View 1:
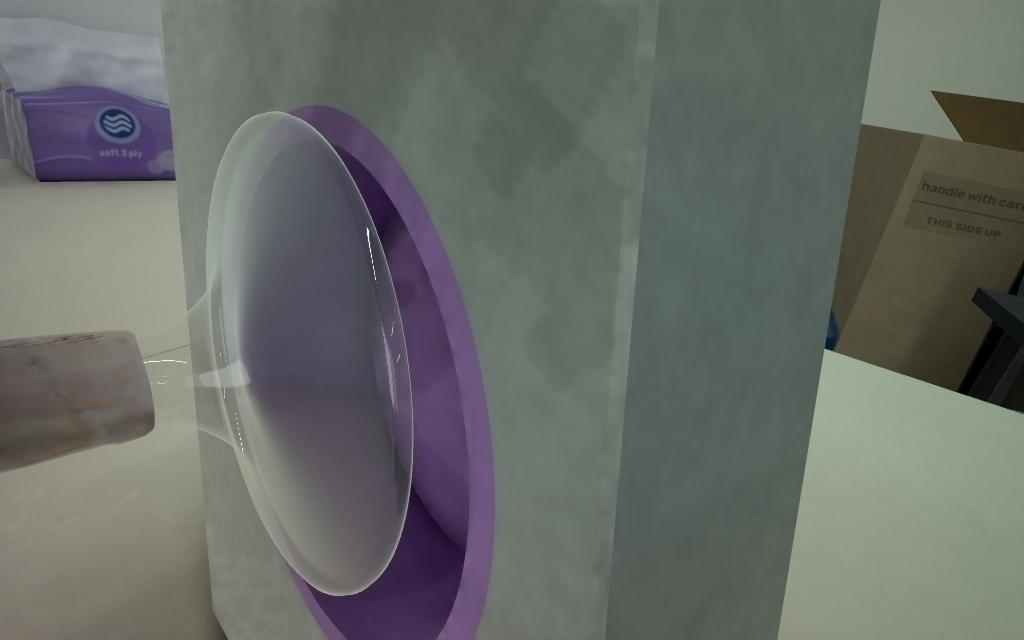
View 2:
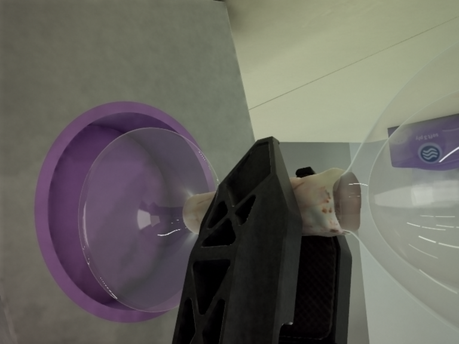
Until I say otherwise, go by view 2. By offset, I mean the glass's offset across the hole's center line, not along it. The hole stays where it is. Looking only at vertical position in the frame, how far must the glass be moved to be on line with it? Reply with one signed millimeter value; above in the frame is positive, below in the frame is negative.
+4 mm
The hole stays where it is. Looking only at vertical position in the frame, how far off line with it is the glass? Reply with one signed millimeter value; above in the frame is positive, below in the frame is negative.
-4 mm
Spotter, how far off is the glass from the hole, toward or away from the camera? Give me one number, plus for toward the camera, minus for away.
-7 mm
